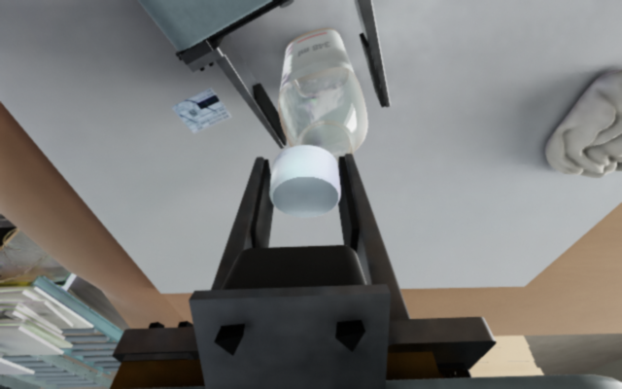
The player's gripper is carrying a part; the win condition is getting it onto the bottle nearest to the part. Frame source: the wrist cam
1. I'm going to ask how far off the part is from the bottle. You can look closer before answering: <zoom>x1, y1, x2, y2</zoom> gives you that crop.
<zoom>200, 60, 390, 250</zoom>
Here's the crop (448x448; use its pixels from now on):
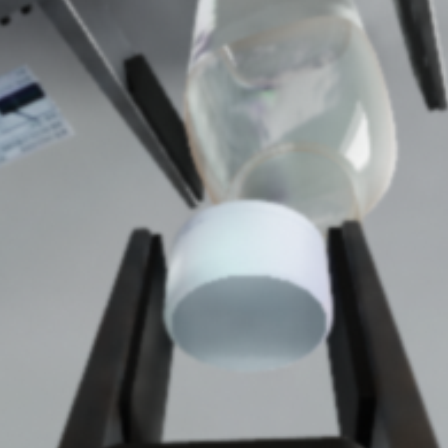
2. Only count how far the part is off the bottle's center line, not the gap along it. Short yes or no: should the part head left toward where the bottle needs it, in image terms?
No
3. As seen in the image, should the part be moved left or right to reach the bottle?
Right
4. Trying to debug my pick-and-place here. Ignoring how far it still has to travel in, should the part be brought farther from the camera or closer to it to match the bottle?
Farther
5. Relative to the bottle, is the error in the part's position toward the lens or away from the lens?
Toward the lens
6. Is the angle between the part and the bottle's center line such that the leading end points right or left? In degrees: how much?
0°
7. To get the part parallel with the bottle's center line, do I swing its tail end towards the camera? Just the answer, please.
yes
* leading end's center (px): (248, 260)
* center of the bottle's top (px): (301, 251)
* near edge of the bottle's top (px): (300, 197)
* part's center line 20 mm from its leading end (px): (249, 325)
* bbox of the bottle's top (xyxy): [237, 197, 365, 298]
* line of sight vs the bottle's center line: 39°
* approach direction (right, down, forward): [-0.02, -0.70, 0.72]
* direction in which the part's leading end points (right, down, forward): [-0.02, -0.78, 0.63]
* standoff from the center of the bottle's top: 9.4 mm
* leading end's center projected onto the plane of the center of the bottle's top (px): (248, 236)
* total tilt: 7°
